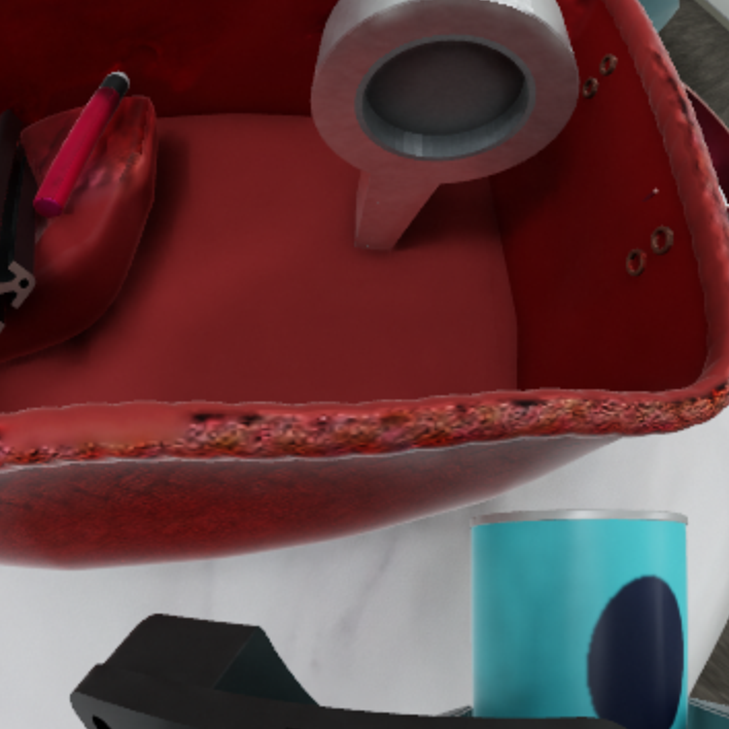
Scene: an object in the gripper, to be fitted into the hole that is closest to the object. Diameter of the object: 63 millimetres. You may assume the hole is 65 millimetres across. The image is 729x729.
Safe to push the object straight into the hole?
Not yet. Tilt the object's tail end 8° right and 3° away from the camera, pivoting on its leading end. Move the object 26 mm left and 5 mm towards the camera. Then slide it straight in.
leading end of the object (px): (578, 520)
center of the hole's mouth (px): (445, 104)
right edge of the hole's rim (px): (529, 94)
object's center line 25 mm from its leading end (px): (579, 606)
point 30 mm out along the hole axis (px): (448, 157)
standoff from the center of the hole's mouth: 161 mm
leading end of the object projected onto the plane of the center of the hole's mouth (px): (513, 105)
